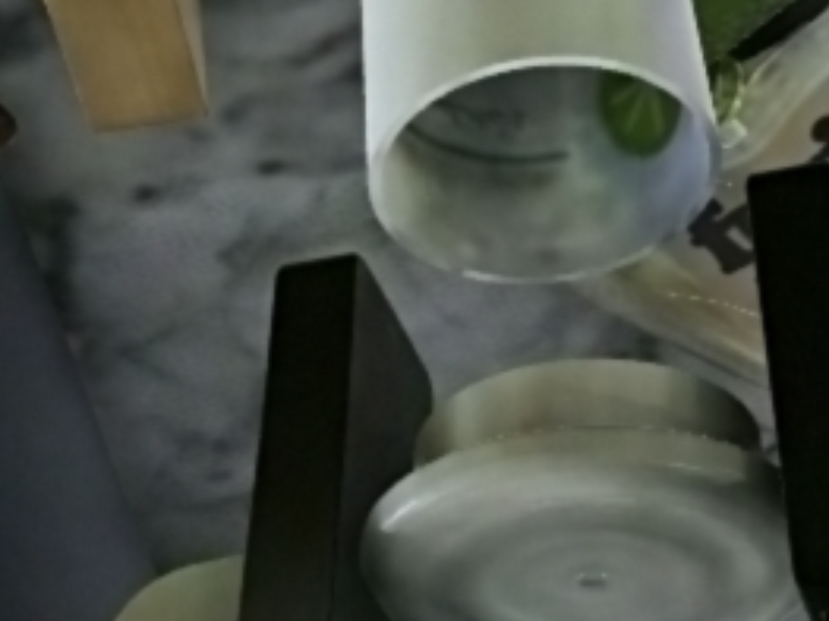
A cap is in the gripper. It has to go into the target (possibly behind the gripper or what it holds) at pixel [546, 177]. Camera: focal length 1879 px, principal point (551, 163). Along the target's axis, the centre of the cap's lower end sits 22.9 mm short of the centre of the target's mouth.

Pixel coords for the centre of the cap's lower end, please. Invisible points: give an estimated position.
(588, 454)
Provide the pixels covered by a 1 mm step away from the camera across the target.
7.6
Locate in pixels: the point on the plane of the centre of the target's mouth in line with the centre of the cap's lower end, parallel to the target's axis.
(559, 226)
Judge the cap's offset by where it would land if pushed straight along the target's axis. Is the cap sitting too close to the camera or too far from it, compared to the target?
Too far
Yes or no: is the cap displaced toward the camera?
No
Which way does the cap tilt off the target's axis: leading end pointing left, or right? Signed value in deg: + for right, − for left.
4.2
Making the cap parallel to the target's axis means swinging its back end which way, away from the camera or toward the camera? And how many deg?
0.3° toward
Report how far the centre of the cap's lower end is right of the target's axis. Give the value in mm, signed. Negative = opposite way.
0.6
